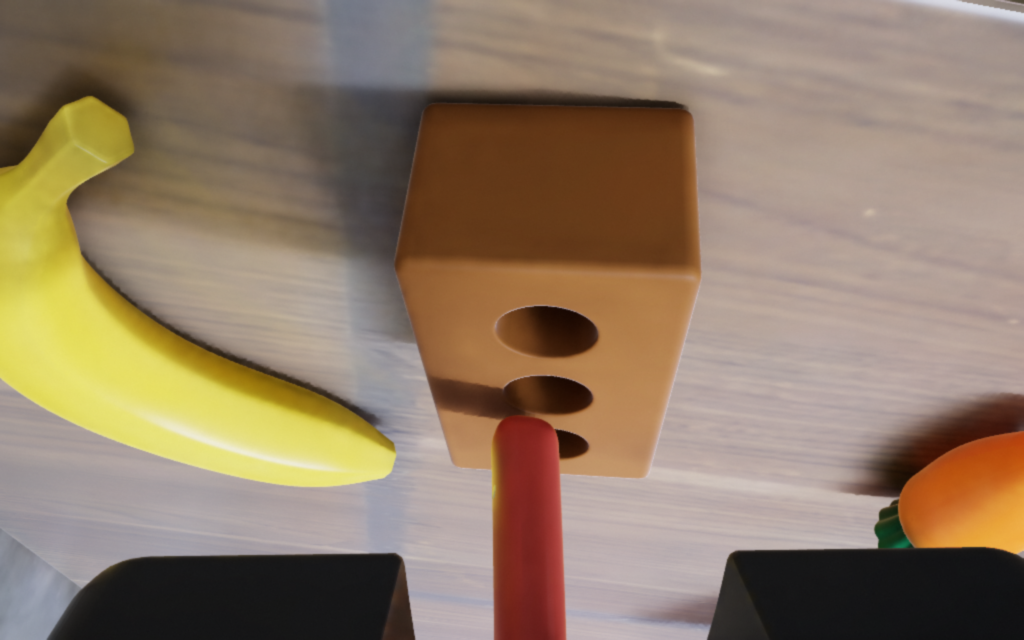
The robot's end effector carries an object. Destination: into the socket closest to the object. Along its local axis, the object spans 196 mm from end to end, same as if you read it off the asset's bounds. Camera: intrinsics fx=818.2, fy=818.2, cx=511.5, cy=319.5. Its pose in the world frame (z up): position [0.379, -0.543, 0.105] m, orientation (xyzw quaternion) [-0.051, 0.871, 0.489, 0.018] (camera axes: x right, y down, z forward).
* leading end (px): (524, 424)
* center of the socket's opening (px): (547, 396)
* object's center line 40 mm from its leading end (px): (513, 594)
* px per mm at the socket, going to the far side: 2.0
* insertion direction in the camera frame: [0.08, -0.85, 0.52]
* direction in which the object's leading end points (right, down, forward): [0.06, -0.75, 0.66]
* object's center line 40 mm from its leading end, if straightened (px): (509, 604)
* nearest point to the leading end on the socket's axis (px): (546, 413)
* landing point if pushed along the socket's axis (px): (525, 407)
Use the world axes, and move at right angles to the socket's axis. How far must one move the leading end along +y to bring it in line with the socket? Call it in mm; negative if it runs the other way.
-7.2
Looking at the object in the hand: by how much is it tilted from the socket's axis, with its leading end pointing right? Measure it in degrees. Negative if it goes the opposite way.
-1
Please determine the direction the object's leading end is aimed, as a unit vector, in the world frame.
[0.00, 0.17, -0.98]
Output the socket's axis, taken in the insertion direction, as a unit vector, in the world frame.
[0.00, 0.00, -1.00]
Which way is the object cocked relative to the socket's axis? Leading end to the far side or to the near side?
far side
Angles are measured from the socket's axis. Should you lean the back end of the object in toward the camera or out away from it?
away
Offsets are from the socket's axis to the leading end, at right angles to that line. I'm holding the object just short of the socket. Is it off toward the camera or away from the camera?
It's off away from the camera.
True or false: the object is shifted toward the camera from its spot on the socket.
False
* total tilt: 10 degrees
